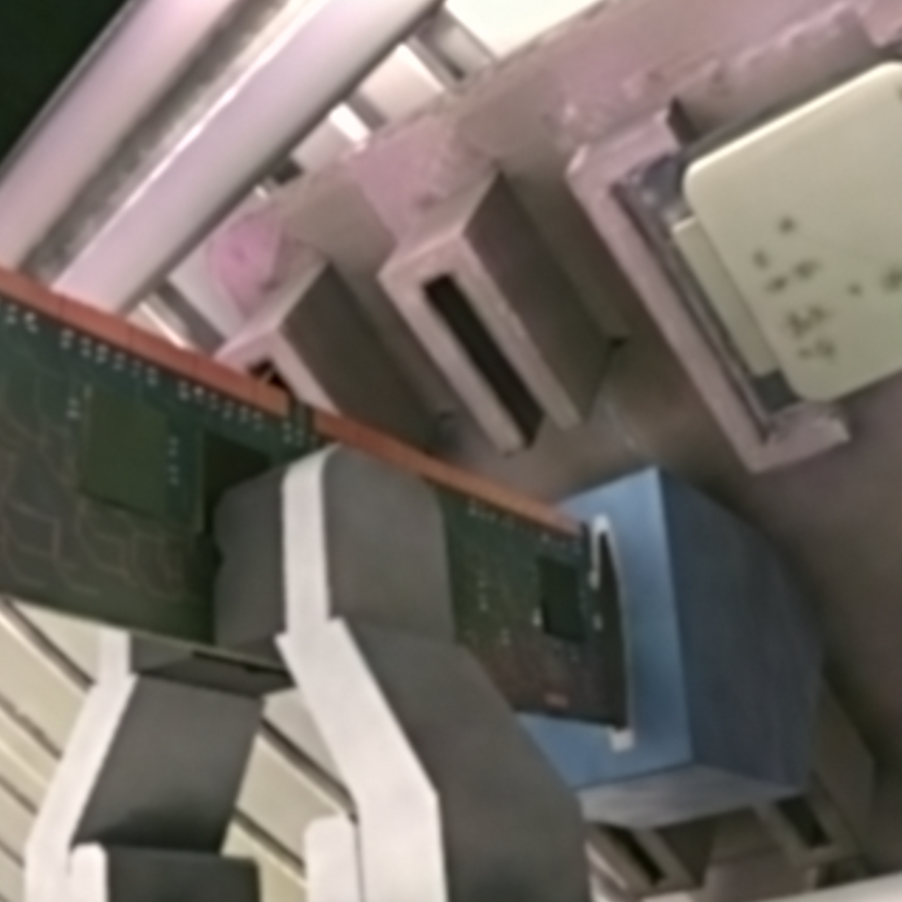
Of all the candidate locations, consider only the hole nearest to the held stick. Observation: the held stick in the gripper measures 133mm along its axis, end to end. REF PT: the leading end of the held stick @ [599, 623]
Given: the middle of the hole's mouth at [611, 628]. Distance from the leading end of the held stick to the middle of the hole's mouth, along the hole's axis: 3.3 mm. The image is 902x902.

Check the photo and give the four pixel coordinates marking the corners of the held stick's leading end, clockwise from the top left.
[582, 526], [589, 524], [617, 725], [609, 727]

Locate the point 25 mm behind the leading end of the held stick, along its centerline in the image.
[498, 594]

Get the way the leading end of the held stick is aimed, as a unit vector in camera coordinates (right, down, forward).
[0.65, 0.40, 0.64]

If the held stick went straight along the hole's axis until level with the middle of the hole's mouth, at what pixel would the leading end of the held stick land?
[611, 628]

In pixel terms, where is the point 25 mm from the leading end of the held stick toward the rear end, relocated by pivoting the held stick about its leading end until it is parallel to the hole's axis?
[497, 579]

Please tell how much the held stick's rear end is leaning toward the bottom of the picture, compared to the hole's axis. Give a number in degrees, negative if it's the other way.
4

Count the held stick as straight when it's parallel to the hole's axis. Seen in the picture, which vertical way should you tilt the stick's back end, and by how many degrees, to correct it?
Up, 4°

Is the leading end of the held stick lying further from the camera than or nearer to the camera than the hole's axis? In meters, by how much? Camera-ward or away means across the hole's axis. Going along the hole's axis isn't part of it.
0.0001 m further

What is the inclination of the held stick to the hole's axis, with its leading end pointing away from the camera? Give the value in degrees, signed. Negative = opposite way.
3

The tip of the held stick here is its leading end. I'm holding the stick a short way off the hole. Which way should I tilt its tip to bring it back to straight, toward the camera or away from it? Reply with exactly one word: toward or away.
toward
